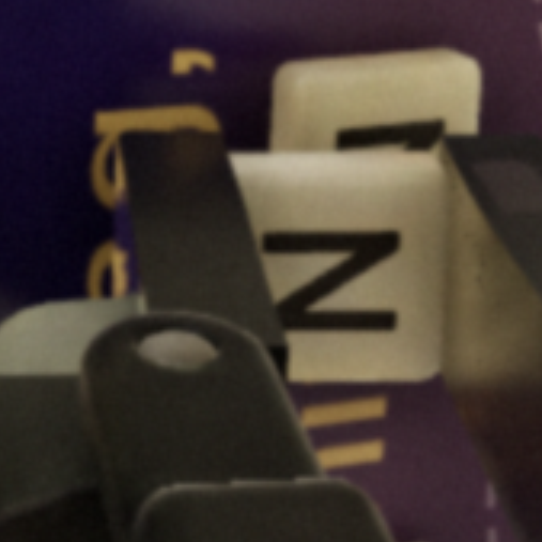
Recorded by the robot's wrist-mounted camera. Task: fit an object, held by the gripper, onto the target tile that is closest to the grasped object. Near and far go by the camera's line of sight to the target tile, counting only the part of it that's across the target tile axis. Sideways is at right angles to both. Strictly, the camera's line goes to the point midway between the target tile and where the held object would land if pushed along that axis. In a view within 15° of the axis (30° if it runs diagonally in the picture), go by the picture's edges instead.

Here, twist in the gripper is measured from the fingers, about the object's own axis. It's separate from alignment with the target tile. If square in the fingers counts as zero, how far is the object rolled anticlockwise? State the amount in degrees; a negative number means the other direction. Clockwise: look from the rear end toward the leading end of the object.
+1
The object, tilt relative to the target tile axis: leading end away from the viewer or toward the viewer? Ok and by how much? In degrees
16 degrees away
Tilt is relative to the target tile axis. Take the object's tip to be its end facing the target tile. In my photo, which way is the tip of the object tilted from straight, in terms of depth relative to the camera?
Away from the camera
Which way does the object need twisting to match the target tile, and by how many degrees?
Clockwise, 3°
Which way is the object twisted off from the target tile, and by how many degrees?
Counterclockwise, 3°
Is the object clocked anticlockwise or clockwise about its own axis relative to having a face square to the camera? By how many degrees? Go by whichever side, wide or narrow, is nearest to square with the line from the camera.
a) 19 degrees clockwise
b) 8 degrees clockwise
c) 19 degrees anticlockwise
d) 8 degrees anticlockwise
a
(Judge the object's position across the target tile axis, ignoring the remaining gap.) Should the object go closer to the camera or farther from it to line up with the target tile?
Farther
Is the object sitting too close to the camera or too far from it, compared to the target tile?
Too close
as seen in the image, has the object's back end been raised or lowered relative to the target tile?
it's been lowered.
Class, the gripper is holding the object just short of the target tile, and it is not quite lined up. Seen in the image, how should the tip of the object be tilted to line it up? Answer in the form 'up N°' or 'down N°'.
down 16°
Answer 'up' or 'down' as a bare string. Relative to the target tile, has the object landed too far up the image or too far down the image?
down
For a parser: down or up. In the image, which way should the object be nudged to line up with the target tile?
up
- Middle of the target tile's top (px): (388, 171)
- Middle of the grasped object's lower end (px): (321, 256)
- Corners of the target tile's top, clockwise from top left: (297, 73), (487, 57), (474, 264), (287, 288)
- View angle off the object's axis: 28 degrees
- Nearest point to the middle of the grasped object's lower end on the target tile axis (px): (429, 193)
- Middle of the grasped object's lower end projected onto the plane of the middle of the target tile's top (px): (283, 232)
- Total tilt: 23 degrees
